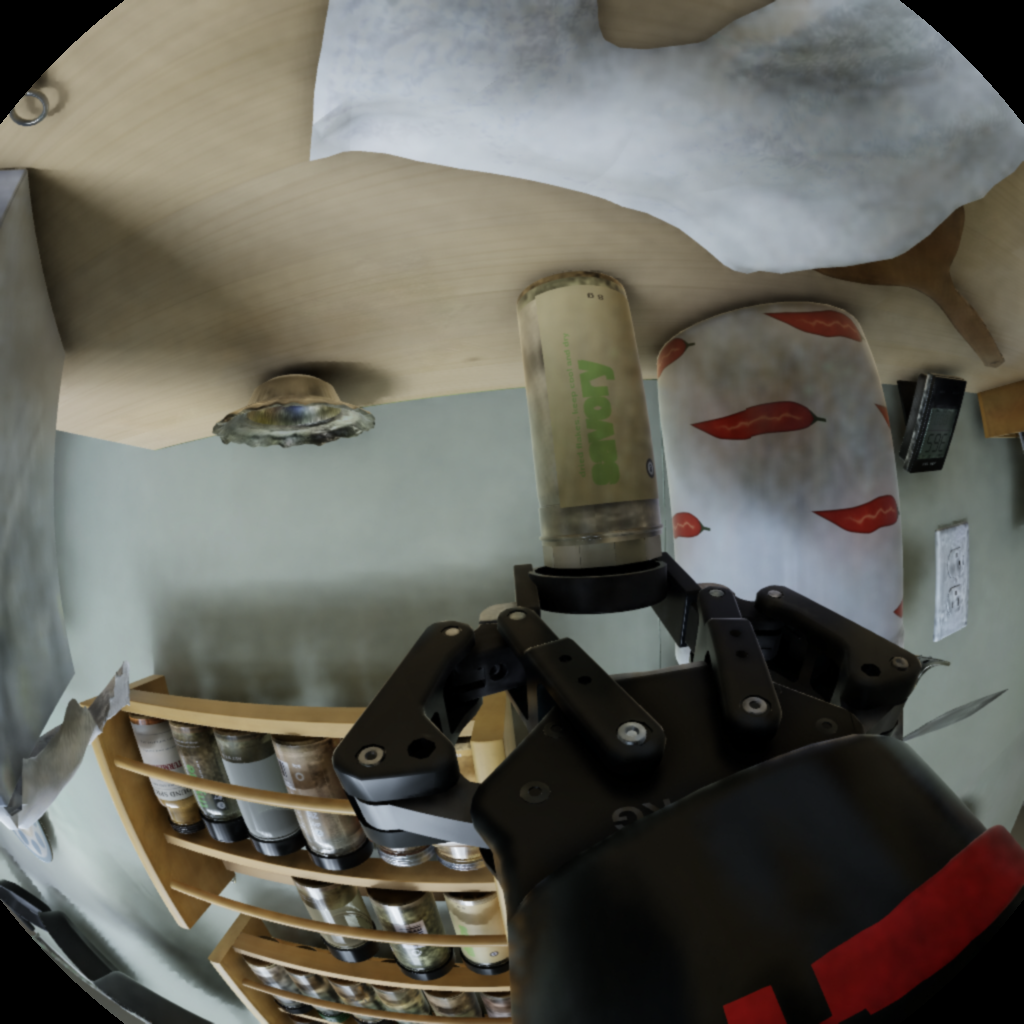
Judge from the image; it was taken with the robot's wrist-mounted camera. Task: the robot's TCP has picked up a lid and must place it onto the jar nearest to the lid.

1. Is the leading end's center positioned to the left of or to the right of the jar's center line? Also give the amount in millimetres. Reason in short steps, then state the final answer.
Leading end at [597, 566], jar at [603, 559]
Gap along the axis ≈ 2.0 mm
Pushed straight on, it lands at [596, 561]
Its miss has a component of 7.1 px to the left
Scale that way ≈ 2.72 px/mm
Offset = 7.1 / 2.72 = 2.6 mm
So: left, 2.6 mm
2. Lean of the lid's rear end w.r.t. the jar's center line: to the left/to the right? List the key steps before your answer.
Leading end at [597, 566]
10 mm back along its center line: [598, 594]
If it were straight, that would be at [599, 594]
The difference has a component of 1.0 px to the left
At about 2.74 px/mm, that's 1.0 / 2.74 = 0.4 mm
Its rear end leans asin(0.4 / 10) = 2° that way, so its leading end points to the right
So: left
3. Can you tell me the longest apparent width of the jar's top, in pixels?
117 px
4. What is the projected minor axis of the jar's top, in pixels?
13 px
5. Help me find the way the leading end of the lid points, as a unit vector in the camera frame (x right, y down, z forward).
[-0.06, -1.00, 0.01]
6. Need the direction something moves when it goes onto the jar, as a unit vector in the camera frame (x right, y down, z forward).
[-0.10, -0.99, 0.02]
